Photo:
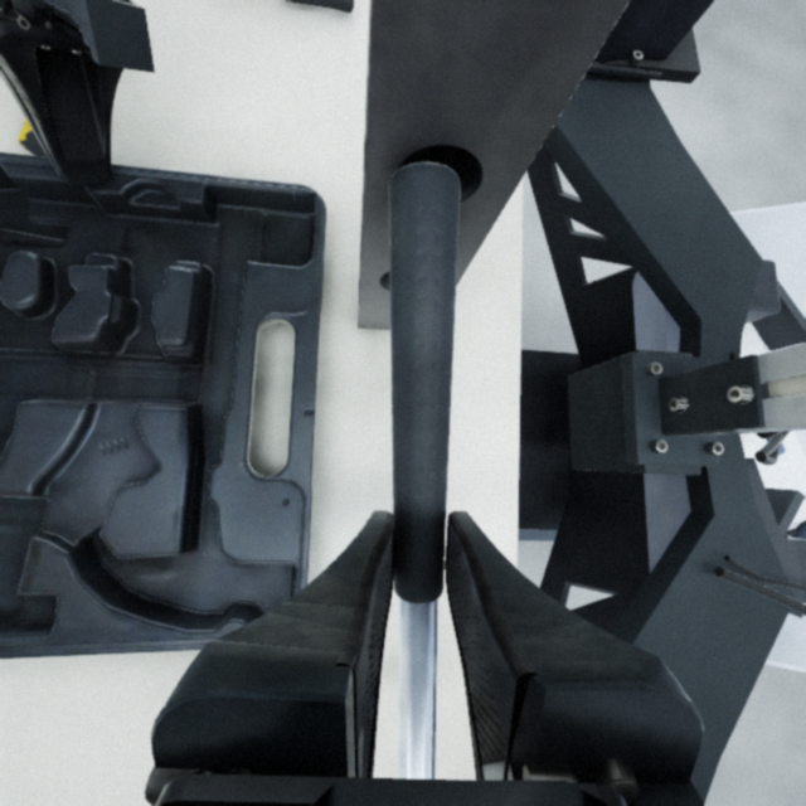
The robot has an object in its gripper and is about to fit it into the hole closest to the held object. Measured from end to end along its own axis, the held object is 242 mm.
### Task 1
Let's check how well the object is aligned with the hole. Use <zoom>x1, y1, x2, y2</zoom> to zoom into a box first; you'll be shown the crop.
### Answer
<zoom>280, 60, 620, 400</zoom>
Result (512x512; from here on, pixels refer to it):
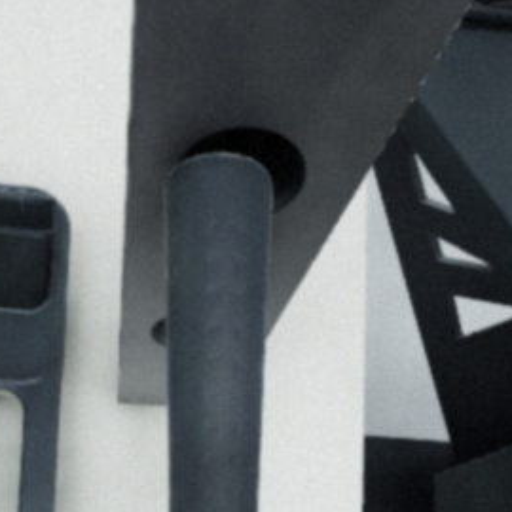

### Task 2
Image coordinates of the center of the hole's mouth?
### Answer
[240, 180]

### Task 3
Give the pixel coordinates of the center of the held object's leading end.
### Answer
[218, 180]

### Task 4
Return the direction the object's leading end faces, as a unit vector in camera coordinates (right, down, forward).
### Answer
[0.02, -1.00, -0.03]

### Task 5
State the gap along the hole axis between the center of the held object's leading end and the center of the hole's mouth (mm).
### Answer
2.1 mm

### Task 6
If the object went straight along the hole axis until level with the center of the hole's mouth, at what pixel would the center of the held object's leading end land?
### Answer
[218, 171]

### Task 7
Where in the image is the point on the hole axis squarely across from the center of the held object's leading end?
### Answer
[240, 189]

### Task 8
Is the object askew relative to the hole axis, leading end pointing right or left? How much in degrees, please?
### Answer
Right, 1°

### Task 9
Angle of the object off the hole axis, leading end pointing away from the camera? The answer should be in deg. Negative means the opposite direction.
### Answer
-10

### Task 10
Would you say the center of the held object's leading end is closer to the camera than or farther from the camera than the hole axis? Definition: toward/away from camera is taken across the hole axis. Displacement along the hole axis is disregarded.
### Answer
Closer

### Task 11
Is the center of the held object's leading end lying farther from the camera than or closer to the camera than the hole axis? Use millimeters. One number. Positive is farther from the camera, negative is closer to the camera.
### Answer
-2.9
